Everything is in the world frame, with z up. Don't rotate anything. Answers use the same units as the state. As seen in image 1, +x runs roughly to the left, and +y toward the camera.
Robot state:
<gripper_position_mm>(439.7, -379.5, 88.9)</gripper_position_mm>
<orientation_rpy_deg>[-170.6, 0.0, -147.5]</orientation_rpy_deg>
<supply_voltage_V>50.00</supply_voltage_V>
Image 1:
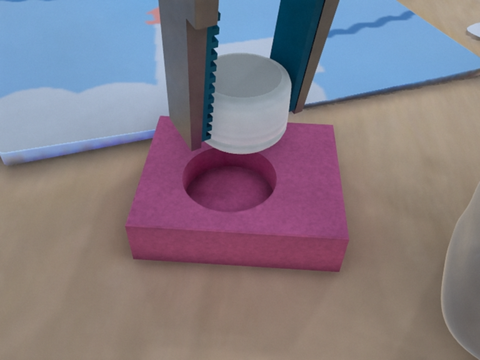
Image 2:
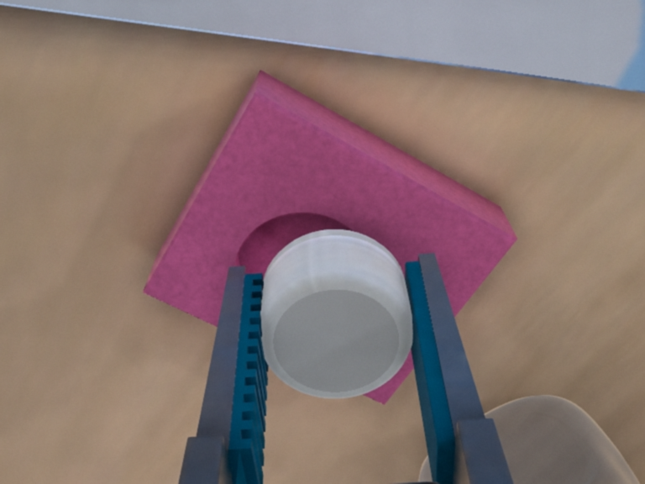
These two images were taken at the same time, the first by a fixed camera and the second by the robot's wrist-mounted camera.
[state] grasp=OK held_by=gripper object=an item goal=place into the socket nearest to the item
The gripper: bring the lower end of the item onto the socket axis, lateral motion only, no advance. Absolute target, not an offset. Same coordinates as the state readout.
(443.2, -370.6, 88.9)
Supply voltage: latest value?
50.00 V
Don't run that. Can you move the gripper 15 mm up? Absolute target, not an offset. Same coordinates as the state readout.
(439.7, -379.5, 103.9)
